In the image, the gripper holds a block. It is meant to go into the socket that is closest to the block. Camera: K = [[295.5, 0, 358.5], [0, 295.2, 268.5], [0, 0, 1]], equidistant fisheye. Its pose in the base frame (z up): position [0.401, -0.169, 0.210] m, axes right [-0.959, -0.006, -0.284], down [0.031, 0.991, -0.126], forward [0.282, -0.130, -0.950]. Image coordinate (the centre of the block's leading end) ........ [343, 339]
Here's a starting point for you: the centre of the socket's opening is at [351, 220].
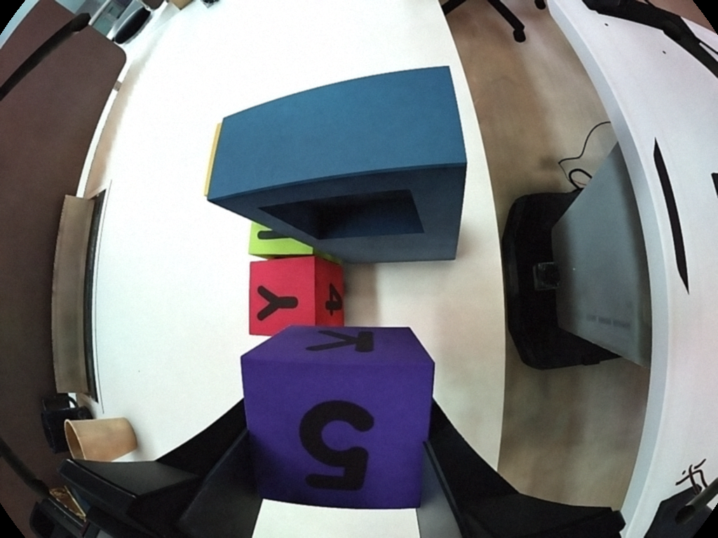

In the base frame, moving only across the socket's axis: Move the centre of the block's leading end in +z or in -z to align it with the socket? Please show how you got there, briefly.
Move right ≈ 2.6 mm, along [-0.95, 0.00, -0.32]
Move away from the camera ≈ 11.2 mm, along [0.32, 0.00, -0.95]
z: 2.6 × -0.32 + 11.2 × -0.95 = -11.5 mm
So: -z

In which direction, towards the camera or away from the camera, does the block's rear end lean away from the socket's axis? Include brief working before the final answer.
Leading end at [343, 339]
50 mm back along its center line: [344, 464]
If it were straight, that would be at [343, 472]
The difference has a component of 7.6 px away from the camera
At about 1.32 px/mm, that's 7.6 / 1.32 = 5.8 mm
Its rear end leans asin(5.8 / 50) = 7° that way, so its leading end points towards the camera
So: Away

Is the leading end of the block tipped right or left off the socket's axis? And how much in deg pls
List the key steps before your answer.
Leading end at [343, 339]
50 mm back along its center line: [344, 464]
If it were straight, that would be at [343, 472]
The difference has a component of 0.8 px right
At about 2.74 px/mm, that's 0.8 / 2.74 = 0.3 mm
Its rear end leans asin(0.3 / 50) = 0° that way
So: 0 deg

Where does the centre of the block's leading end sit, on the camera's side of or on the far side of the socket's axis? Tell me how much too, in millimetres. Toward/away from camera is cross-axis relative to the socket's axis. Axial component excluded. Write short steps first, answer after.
Leading end at [343, 339], socket at [351, 220]
Gap along the axis ≈ 43.2 mm
Pushed straight in, it lands at [344, 211]
Its miss has a component of 9.4 px towards the camera
Scale that way ≈ 0.84 px/mm
Offset = 9.4 / 0.84 = 11.2 mm
So: 11.2 mm to the camera's side

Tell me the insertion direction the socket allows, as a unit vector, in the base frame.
[0.00, -1.00, 0.00]

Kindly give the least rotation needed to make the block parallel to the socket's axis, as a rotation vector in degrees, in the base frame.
[6, 0, 2]

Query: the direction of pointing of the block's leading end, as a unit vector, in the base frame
[-0.03, -0.99, 0.11]

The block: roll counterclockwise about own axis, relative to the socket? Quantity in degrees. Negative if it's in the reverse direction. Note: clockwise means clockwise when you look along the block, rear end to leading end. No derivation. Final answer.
-15

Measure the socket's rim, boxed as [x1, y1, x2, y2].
[257, 189, 424, 239]

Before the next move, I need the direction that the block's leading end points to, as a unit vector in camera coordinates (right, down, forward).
[0.00, -1.00, 0.01]

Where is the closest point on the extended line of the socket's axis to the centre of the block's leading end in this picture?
[350, 336]
